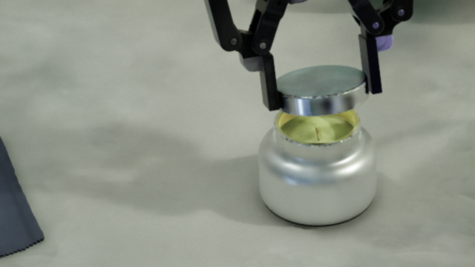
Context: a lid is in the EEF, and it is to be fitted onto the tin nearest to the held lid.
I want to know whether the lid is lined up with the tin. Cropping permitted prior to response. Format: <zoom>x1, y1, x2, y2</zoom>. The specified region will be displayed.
<zoom>240, 20, 390, 170</zoom>
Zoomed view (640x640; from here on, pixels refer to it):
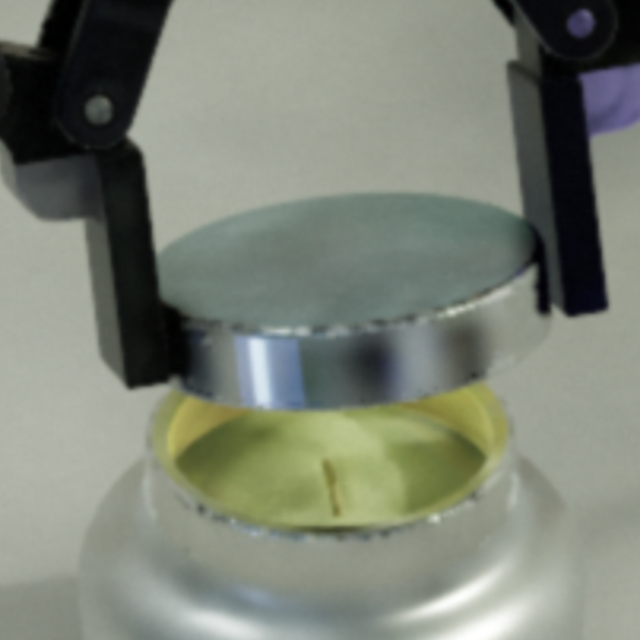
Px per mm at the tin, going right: 6.3
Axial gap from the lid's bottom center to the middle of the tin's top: 23 mm
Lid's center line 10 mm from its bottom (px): (343, 278)
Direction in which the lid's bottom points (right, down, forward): [0.11, 0.93, 0.36]
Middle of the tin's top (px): (329, 431)
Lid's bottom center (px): (348, 339)
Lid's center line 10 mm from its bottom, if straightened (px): (348, 285)
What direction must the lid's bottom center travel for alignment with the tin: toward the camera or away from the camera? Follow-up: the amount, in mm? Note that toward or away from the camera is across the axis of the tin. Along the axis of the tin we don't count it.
Away, 9 mm
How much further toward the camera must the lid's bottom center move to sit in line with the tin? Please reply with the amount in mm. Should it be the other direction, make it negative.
-9
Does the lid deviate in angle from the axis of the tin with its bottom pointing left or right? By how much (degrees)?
Right, 5°
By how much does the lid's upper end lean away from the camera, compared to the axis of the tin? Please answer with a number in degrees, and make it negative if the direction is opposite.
13
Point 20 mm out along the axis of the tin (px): (328, 325)
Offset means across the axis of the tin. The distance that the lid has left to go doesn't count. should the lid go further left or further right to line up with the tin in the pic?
further left
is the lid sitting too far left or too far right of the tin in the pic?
too far right
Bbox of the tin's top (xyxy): [144, 329, 516, 538]
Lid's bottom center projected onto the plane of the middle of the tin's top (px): (350, 462)
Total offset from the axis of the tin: 9 mm
